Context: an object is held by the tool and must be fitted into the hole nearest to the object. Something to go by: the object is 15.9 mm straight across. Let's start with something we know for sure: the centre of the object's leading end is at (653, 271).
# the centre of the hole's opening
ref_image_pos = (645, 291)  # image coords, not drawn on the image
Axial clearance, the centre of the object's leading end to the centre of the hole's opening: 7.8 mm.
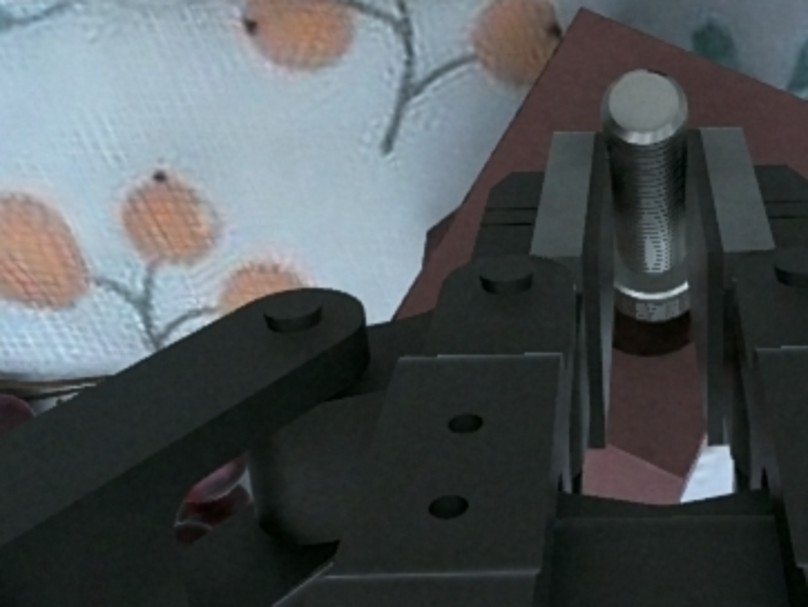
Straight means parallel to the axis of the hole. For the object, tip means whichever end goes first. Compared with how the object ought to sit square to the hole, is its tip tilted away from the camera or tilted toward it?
Away from the camera

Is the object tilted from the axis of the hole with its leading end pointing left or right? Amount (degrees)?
6 degrees right

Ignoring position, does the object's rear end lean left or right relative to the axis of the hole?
left
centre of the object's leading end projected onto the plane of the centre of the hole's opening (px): (648, 293)
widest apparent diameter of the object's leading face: 110 px
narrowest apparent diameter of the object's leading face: 102 px
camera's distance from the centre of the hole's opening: 19.6 cm
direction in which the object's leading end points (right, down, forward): [0.05, 0.44, 0.89]
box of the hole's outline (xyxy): [575, 230, 714, 357]
